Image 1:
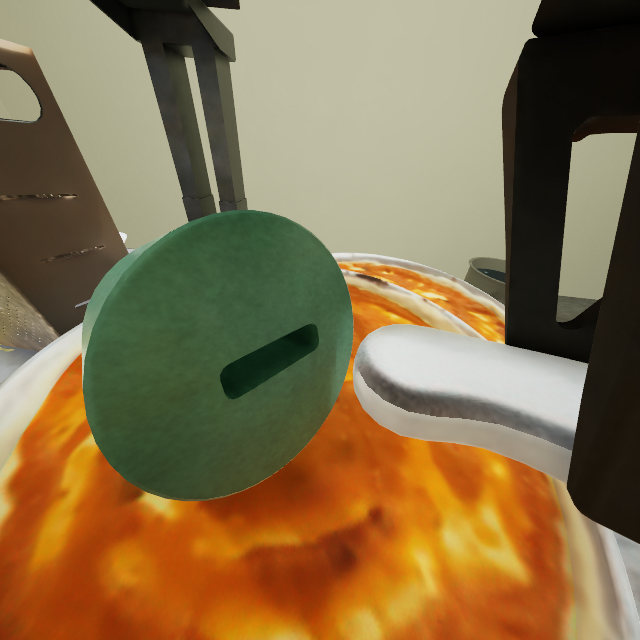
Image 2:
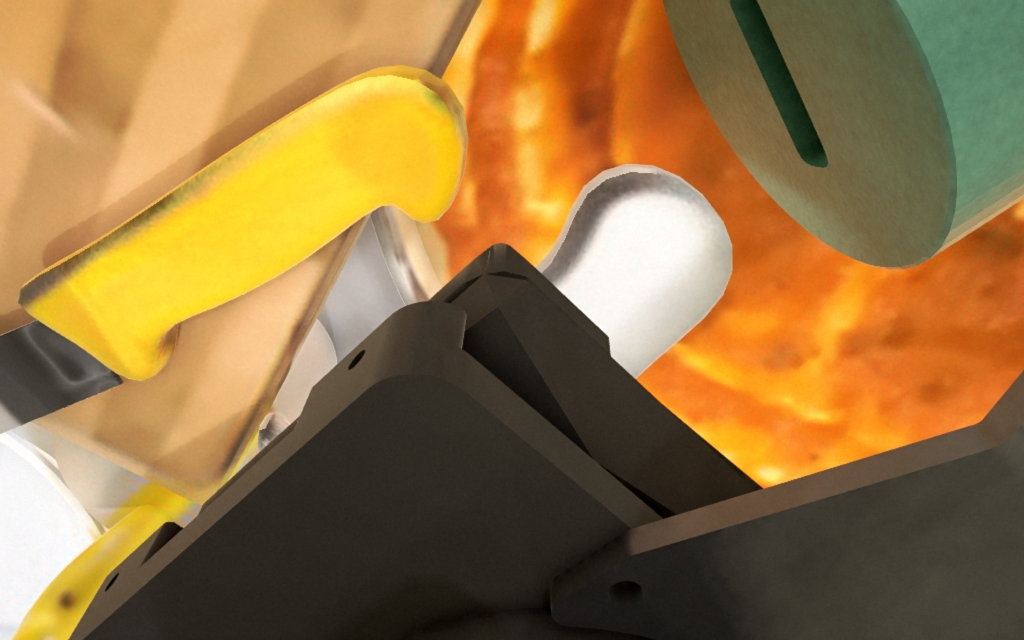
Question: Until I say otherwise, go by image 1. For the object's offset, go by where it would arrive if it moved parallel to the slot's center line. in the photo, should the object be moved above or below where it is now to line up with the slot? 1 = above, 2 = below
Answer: 2
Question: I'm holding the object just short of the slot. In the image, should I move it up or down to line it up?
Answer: down
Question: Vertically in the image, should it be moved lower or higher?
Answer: Lower
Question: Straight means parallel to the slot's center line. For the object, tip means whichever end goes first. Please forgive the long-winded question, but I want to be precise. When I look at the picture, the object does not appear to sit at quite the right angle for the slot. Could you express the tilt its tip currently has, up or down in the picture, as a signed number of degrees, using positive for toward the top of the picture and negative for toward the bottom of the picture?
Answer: +2.5°
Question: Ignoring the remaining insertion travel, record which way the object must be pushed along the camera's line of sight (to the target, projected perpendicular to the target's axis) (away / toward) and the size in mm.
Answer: Toward, 9.0 mm
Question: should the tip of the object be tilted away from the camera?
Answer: yes
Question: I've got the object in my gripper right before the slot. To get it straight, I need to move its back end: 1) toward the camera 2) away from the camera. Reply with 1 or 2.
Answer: 1
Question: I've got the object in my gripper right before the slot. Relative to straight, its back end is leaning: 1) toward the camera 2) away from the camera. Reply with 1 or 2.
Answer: 2
